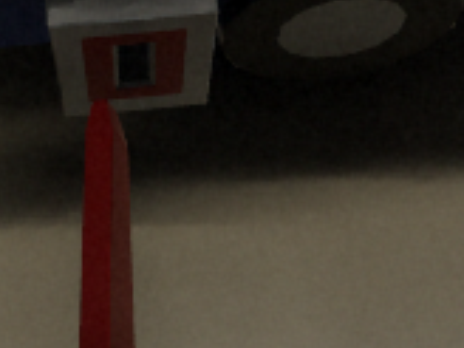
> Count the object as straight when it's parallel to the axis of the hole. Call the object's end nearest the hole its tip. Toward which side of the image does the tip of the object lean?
Right
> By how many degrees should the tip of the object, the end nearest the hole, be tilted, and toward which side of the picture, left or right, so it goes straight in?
3° to the left
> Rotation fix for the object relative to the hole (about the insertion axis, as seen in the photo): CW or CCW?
CW
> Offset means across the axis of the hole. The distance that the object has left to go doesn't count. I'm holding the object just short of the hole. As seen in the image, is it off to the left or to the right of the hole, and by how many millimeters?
To the left, 4.6 mm
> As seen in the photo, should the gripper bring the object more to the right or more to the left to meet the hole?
It should bring it more to the right.
